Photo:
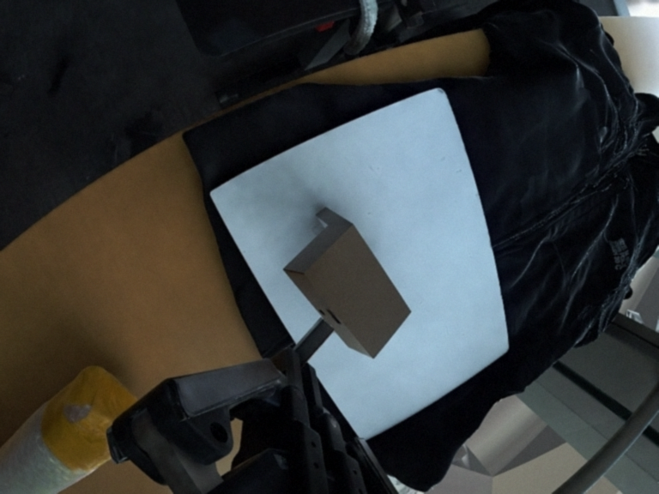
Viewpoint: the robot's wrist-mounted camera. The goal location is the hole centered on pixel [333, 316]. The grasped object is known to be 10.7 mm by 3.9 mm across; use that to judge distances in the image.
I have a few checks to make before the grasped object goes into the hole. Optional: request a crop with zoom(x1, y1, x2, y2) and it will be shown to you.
zoom(260, 280, 360, 380)
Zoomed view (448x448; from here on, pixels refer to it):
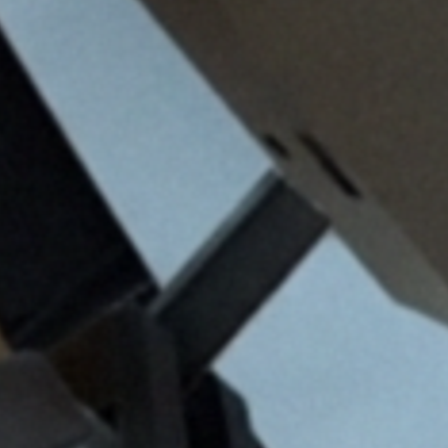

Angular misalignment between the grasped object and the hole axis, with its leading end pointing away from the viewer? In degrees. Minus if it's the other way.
+0.4

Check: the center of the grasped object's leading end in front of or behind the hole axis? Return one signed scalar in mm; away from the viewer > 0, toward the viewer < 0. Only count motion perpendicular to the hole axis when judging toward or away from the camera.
-4.8

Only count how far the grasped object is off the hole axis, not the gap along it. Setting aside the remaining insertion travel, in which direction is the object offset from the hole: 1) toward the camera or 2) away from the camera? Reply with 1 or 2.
1

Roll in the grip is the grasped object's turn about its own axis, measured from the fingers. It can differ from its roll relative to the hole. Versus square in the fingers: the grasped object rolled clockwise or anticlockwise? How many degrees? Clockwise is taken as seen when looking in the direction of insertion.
27.0° anticlockwise

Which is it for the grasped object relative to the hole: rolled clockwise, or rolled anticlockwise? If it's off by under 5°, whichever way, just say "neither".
Anticlockwise
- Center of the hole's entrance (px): [328, 165]
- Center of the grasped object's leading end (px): [305, 193]
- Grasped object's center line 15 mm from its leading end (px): [226, 283]
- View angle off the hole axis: 76.1°
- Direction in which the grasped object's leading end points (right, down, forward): [0.63, -0.67, 0.39]
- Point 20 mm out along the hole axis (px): [224, 279]
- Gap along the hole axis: 5.8 mm
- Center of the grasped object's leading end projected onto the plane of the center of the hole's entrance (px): [335, 159]
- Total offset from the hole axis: 4.8 mm
